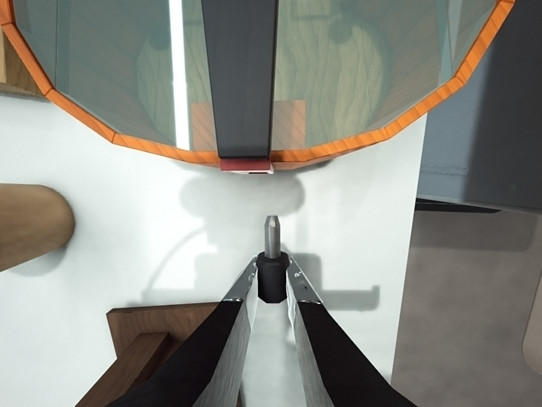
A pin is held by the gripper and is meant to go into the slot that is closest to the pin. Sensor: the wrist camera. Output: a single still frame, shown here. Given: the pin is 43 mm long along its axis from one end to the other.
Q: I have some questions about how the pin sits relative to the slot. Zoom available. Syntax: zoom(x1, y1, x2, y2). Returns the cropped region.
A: zoom(210, 160, 330, 280)
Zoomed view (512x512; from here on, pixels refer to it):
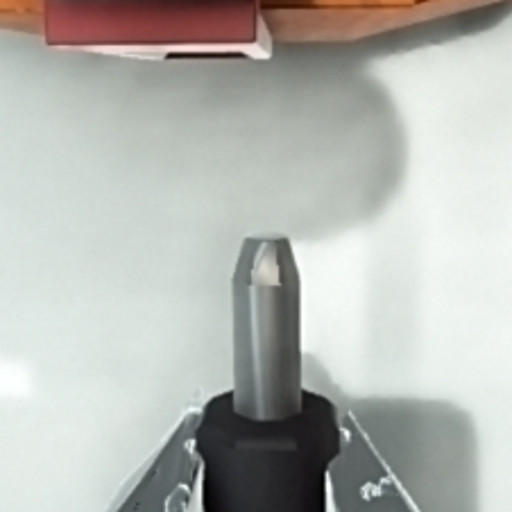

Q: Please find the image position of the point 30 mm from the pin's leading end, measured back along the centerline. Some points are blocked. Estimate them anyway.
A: (269, 476)

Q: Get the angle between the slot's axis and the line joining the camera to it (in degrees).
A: 88.5°

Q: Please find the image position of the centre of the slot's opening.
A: (194, 54)

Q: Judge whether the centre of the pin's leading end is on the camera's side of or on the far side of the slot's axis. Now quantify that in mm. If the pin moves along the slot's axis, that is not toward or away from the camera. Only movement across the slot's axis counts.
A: Hard to tell from this view: probably between 7.0 mm to the camera's side and 14.0 mm to the far side. I'd look again from closer, or from another side.

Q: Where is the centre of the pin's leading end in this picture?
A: (266, 235)

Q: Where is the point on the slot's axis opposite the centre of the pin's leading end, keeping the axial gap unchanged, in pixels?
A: (200, 240)

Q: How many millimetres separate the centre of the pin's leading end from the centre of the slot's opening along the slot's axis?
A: 21.1 mm

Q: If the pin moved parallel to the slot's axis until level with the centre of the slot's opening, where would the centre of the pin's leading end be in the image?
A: (263, 53)

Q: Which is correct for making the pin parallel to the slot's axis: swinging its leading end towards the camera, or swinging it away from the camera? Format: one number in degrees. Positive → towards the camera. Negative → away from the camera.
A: 1.9
